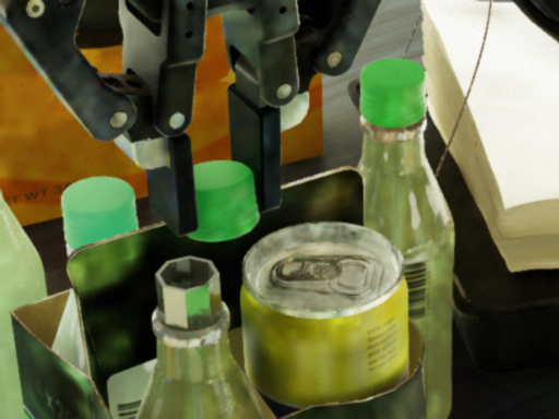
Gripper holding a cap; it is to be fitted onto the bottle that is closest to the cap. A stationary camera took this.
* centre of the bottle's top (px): (187, 273)
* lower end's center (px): (219, 226)
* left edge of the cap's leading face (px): (180, 231)
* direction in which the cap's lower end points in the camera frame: [0.11, 0.91, 0.41]
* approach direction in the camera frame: [0.04, 0.84, 0.54]
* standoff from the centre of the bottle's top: 15 mm
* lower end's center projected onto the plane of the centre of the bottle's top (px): (222, 265)

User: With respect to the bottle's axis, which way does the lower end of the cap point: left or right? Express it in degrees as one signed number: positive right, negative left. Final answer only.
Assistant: +3.2

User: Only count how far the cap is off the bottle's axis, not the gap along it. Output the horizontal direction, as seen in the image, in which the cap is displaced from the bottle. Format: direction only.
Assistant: right

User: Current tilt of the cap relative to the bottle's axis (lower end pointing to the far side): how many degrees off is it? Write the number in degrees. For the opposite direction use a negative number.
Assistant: -8.5

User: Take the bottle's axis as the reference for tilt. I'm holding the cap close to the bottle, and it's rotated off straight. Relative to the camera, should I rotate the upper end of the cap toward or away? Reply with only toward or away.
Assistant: toward

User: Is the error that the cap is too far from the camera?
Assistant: Yes
